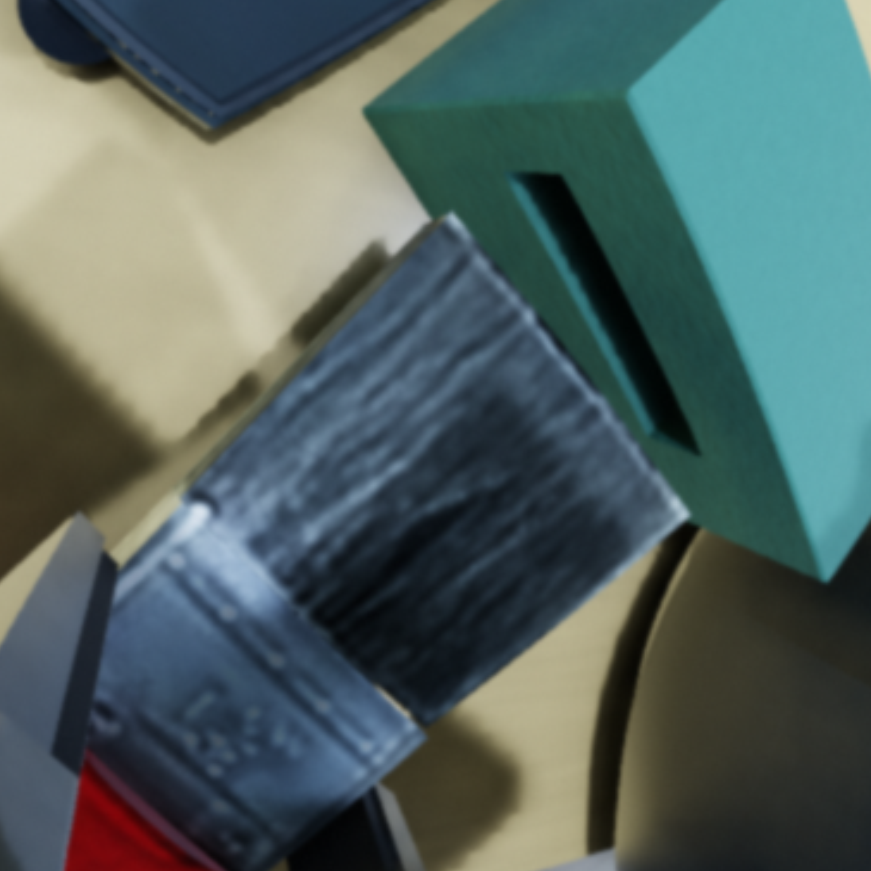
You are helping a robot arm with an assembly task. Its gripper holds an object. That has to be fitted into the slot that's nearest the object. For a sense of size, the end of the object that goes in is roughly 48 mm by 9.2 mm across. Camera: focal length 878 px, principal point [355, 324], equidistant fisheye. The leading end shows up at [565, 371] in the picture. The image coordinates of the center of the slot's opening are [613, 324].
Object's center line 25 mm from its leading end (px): [418, 520]
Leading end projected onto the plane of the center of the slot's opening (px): [634, 297]
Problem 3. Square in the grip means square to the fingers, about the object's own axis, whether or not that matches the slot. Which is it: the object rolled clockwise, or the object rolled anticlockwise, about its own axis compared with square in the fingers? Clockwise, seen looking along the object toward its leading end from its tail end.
Anticlockwise
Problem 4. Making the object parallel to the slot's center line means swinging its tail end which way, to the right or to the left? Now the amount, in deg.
1° right
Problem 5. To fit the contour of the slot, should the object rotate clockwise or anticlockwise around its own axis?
Clockwise
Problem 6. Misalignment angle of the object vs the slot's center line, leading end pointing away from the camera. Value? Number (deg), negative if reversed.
-1
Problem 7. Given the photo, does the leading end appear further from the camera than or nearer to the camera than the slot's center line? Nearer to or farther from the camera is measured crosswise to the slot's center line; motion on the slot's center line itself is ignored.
Nearer
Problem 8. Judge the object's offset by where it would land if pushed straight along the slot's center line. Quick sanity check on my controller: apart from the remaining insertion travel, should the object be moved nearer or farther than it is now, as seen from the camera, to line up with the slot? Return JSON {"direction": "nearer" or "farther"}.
{"direction": "farther"}
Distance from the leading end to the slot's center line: 9.7 mm
